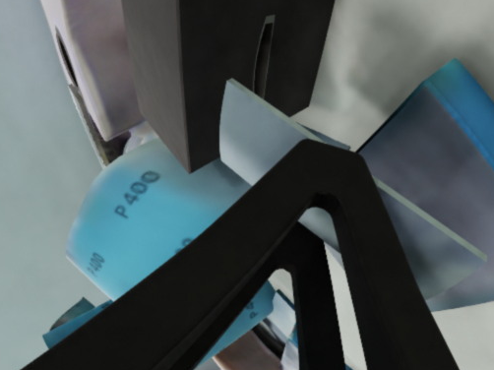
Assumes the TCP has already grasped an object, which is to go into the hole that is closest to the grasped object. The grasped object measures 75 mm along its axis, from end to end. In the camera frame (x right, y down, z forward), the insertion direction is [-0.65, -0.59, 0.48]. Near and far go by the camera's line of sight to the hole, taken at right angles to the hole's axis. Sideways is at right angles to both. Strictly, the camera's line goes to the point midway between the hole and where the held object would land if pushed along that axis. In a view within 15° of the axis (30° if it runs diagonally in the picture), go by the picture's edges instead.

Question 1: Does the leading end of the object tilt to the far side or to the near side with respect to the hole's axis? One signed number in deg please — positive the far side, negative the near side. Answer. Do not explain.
-8

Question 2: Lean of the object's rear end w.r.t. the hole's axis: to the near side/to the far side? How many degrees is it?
8° to the far side

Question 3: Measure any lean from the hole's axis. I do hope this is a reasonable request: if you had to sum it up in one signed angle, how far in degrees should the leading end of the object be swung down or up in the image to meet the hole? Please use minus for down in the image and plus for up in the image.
+6°

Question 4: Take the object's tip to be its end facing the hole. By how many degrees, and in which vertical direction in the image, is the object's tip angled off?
6° down

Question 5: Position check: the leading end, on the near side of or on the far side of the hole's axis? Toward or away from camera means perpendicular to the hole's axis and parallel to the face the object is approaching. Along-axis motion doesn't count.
near side

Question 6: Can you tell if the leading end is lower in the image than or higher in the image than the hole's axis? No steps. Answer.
lower
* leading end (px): (223, 125)
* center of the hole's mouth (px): (261, 68)
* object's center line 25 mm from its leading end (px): (292, 176)
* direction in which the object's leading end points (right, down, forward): [-0.76, -0.55, 0.35]
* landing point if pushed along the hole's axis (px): (195, 96)
